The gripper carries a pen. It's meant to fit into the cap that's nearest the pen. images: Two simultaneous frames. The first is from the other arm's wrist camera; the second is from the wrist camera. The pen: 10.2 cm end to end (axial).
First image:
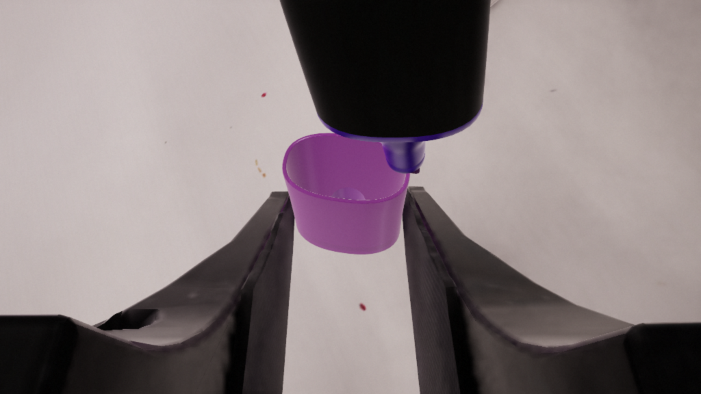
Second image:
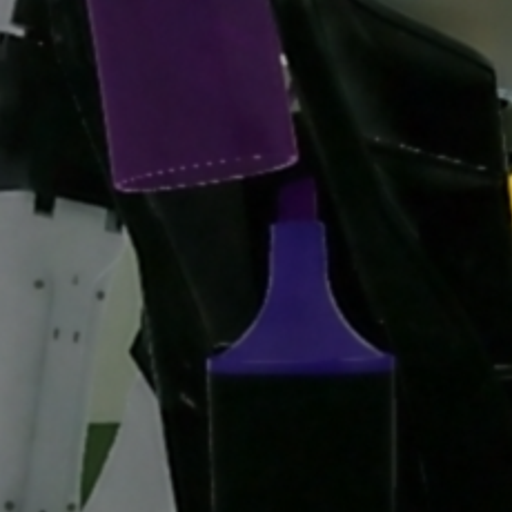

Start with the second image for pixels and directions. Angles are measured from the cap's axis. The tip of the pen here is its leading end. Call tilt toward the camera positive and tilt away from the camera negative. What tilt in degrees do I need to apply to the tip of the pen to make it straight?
-3°
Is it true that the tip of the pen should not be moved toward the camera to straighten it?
Yes
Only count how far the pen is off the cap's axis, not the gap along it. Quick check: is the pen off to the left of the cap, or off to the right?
It's off to the right.
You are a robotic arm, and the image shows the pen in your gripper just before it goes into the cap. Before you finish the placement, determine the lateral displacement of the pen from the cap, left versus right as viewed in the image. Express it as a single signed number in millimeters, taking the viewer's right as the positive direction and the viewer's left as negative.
+13 mm
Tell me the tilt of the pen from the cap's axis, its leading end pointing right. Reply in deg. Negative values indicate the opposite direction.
7
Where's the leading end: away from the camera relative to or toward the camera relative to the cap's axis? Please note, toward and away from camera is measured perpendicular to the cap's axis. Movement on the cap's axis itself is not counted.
toward
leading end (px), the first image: [408, 171]
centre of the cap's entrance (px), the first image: [346, 166]
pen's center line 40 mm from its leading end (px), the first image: [391, 43]
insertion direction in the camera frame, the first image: [0.01, 0.45, 0.89]
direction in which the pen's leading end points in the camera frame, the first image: [0.15, 0.43, 0.89]
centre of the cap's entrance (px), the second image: [206, 173]
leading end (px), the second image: [297, 176]
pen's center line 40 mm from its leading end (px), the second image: [302, 450]
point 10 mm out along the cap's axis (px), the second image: [216, 242]
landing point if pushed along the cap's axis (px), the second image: [295, 159]
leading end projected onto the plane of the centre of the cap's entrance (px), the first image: [407, 177]
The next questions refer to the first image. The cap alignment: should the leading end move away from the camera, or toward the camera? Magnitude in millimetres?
away, 2 mm
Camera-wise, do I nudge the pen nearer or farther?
farther
